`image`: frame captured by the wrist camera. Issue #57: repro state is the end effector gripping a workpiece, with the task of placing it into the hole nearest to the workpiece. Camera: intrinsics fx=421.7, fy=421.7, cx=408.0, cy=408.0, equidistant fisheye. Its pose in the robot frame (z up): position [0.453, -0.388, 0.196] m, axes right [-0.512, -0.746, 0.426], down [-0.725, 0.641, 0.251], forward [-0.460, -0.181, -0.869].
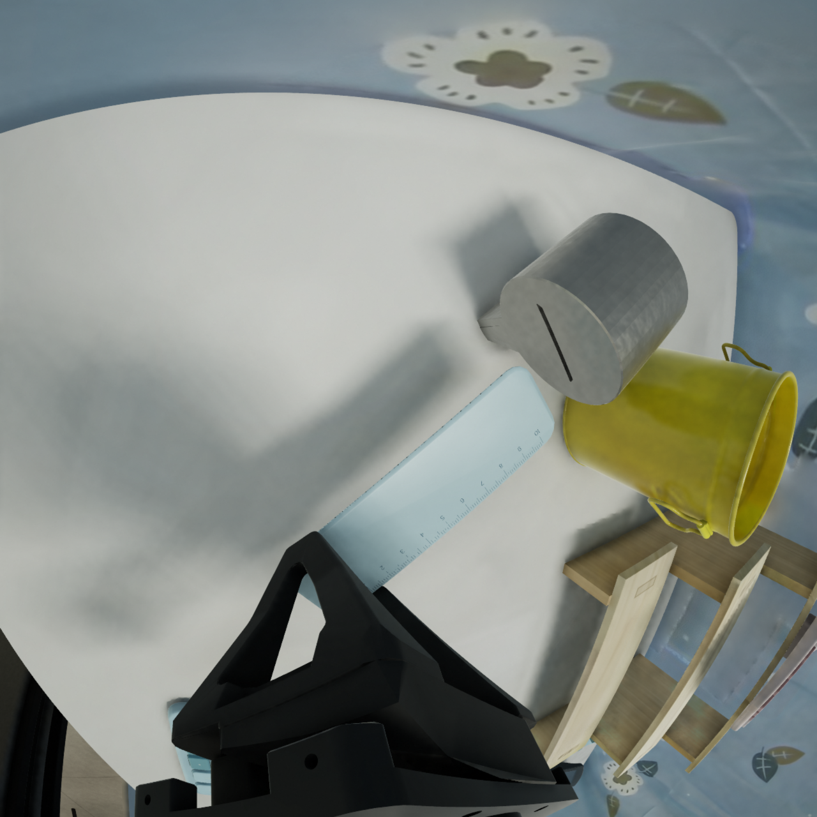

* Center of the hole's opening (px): (556, 345)
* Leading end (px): (542, 395)
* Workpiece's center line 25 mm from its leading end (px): (497, 438)
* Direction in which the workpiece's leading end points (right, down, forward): [0.76, -0.64, 0.11]
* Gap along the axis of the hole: 18 mm
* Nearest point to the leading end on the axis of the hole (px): (527, 372)
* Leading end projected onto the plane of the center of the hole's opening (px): (570, 368)
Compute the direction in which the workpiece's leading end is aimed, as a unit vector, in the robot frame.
[0.02, -1.00, 0.07]
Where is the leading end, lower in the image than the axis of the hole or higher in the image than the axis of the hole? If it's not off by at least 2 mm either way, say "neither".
Lower
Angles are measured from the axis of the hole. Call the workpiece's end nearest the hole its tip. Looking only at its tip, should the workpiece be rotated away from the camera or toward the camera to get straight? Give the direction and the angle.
Away from the camera, 4°
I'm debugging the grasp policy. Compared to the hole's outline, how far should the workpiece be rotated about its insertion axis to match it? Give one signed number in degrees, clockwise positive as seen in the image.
2°
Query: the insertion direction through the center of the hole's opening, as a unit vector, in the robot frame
[0.00, -1.00, 0.00]
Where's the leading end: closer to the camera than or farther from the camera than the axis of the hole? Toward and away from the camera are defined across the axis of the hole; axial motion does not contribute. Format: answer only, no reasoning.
Farther
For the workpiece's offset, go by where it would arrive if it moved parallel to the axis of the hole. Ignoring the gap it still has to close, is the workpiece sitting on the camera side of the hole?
No
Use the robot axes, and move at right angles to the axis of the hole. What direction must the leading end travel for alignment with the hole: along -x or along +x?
+x
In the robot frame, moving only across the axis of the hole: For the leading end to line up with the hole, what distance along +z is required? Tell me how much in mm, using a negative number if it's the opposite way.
-3
